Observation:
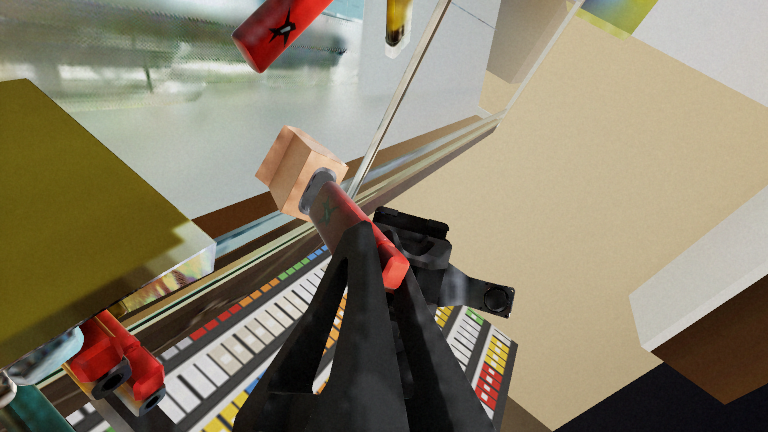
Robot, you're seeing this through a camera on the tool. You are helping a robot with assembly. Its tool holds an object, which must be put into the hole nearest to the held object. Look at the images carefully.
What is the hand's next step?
Move the object 2.4 mm right and 3.9 mm down in the image. Then slide it straight in.
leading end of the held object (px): (323, 200)
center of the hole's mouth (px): (317, 192)
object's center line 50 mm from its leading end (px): (356, 246)
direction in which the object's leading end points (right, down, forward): [-0.42, -0.42, 0.81]
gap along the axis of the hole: 20.5 mm
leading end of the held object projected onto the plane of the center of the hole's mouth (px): (312, 186)
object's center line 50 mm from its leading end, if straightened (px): (357, 245)
